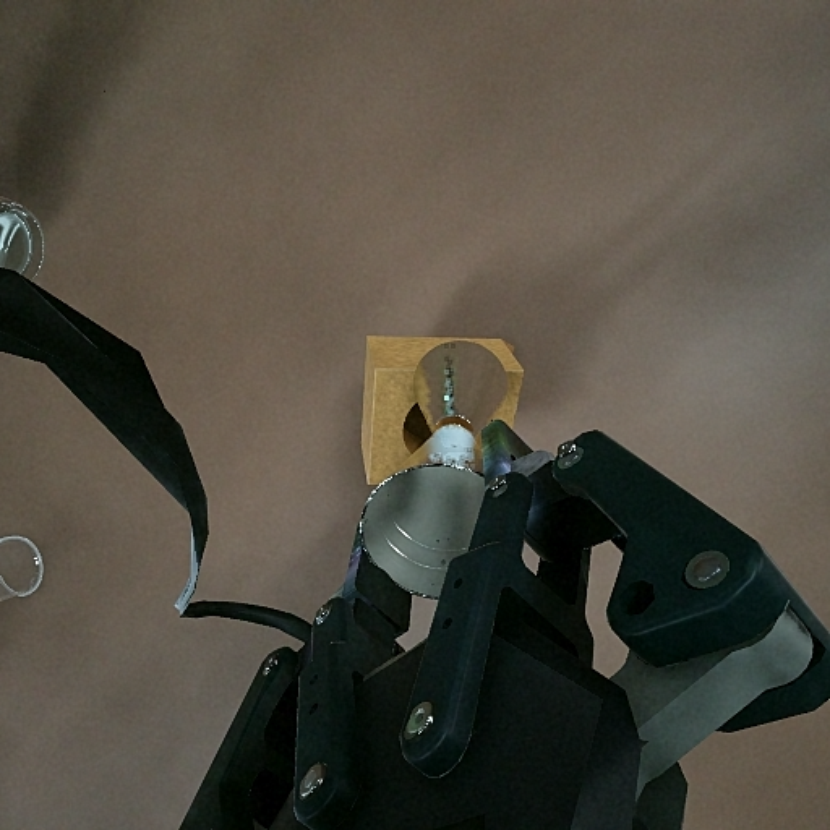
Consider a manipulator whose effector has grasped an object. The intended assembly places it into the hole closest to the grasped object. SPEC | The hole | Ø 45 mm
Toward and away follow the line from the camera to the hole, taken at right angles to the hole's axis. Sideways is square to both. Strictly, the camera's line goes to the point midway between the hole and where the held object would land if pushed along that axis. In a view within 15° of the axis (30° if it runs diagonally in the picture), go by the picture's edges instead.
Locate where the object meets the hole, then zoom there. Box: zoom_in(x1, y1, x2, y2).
zoom_in(300, 120, 810, 630)
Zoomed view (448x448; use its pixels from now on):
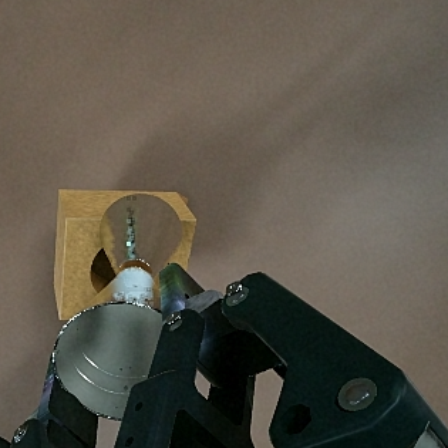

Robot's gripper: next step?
Tilt the object's back end 13 degrees to the right and 11 degrees further from the camera, pivoting on its leading end. Move the object 13.5 mm to the left and 23.6 mm further from the camera. Then push it straight in.

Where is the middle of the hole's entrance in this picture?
[130, 270]

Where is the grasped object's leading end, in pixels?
[140, 233]

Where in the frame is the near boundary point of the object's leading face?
[125, 195]

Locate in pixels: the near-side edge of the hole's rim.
[115, 239]

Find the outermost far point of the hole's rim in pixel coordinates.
[143, 300]

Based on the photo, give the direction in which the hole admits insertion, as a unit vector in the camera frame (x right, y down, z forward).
[-0.16, -0.49, 0.86]

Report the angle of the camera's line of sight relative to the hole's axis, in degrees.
33 degrees

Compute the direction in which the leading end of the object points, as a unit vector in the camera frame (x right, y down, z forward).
[0.11, -0.42, 0.90]

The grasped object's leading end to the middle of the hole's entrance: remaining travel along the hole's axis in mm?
7.1 mm

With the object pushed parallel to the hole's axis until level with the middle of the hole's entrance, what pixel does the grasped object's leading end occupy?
[137, 227]

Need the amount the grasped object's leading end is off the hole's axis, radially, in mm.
27.2 mm
